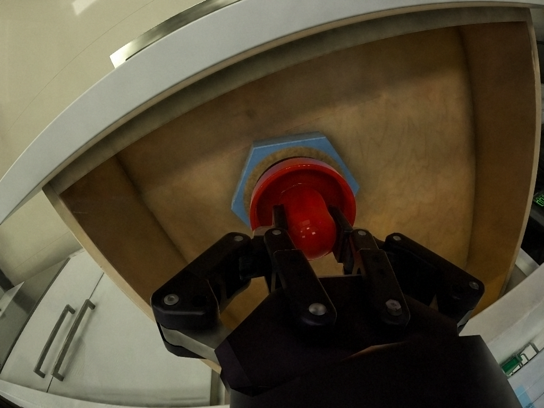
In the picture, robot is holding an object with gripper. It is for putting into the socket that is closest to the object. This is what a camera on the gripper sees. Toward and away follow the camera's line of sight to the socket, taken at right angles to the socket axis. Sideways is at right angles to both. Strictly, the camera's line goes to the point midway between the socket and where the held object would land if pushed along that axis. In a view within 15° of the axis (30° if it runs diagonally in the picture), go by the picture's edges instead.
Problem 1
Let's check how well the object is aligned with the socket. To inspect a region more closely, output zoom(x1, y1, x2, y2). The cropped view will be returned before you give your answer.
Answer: zoom(140, 70, 360, 290)
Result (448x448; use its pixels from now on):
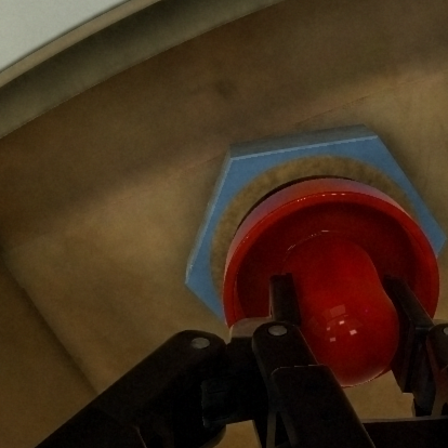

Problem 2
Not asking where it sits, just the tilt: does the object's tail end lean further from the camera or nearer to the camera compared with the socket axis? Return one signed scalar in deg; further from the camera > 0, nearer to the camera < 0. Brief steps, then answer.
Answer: If it were straight, the object would be seen about 30° from end-on
It's seen about 25° from end-on
Its tail end leans 30 - 25 = 5° nearer to the camera, so its leading end points further from the camera
=> -5

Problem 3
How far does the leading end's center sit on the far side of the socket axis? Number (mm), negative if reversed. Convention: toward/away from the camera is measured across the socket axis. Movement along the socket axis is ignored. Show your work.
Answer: Leading end at (326, 276), socket at (319, 261)
Gap along the axis ≈ 27.5 mm
Pushed straight in, it lands at (314, 245)
Its miss has a component of 16.4 px nearer to the camera
Scale that way ≈ 2.13 px/mm
Offset = 16.4 / 2.13 = 7.7 mm
=> -7.7

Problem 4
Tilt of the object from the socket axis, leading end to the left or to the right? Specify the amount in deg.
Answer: Right, 1°
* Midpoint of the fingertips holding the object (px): (336, 300)
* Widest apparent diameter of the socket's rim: 178 px
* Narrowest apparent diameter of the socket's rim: 157 px
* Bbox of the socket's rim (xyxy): [229, 175, 405, 335]
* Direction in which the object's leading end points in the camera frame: [-0.03, -0.39, 0.92]
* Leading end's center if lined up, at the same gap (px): (331, 293)
